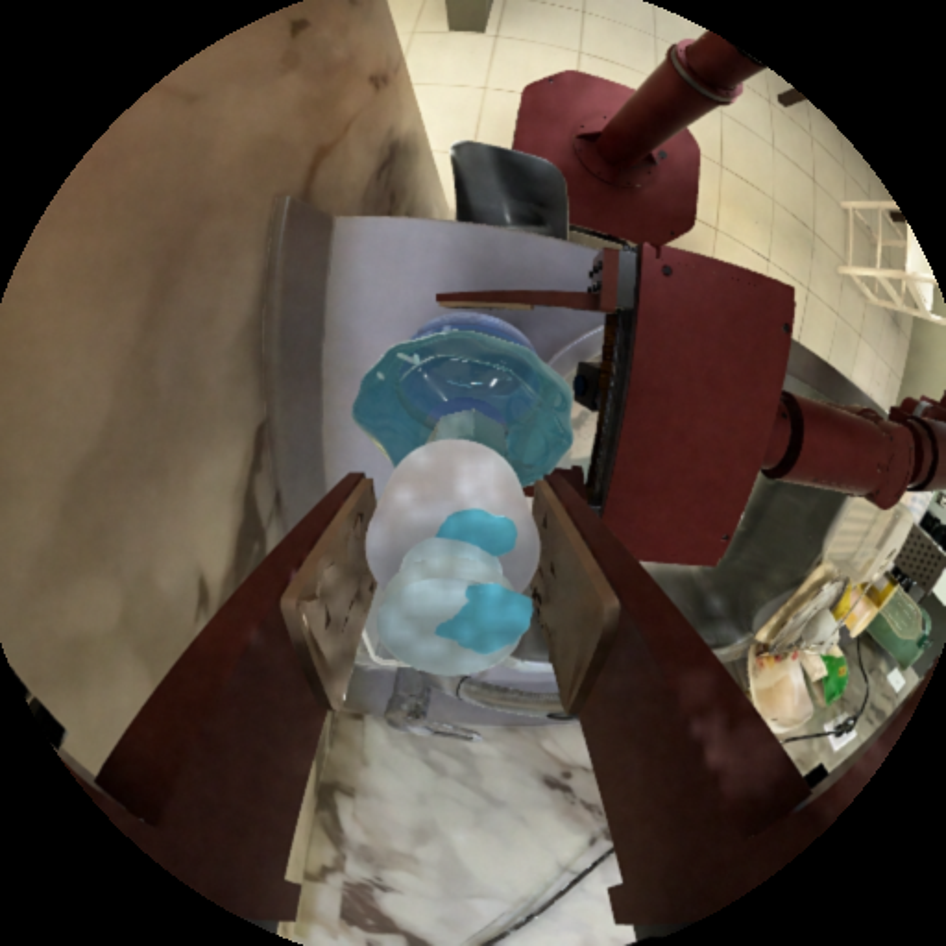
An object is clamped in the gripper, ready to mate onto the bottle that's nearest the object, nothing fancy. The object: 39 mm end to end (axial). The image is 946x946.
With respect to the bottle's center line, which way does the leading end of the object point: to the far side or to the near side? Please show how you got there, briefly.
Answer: Leading end at (454, 506)
30 mm back along its center line: (451, 595)
If it were straight, that would be at (444, 611)
The difference has a component of 15.1 px to the near side
At about 4.21 px/mm, that's 15.1 / 4.21 = 3.6 mm
Its tail end leans asin(3.6 / 30) = 7° that way, so its leading end points to the far side
Answer: far side
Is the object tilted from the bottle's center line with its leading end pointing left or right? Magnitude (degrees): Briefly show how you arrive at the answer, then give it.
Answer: Leading end at (454, 506)
30 mm back along its center line: (451, 595)
If it were straight, that would be at (444, 611)
The difference has a component of 5.8 px right
At about 6.62 px/mm, that's 5.8 / 6.62 = 0.9 mm
Its tail end leans asin(0.9 / 30) = 2° that way, so its leading end points left
Answer: 2° left
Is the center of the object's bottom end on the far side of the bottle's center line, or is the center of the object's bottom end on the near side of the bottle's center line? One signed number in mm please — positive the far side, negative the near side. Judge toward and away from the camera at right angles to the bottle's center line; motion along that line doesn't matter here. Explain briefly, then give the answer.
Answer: Leading end at (454, 506), bottle at (466, 480)
Gap along the axis ≈ 11.9 mm
Pushed straight on, it lands at (456, 480)
Its miss has a component of 0.7 px to the far side
Scale that way ≈ 3.46 px/mm
Offset = 0.7 / 3.46 = 0.2 mm
Answer: 0.2
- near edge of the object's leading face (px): (458, 438)
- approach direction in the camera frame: [0.00, -0.46, 0.89]
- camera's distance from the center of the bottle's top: 8.7 cm
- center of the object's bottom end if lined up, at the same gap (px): (464, 506)
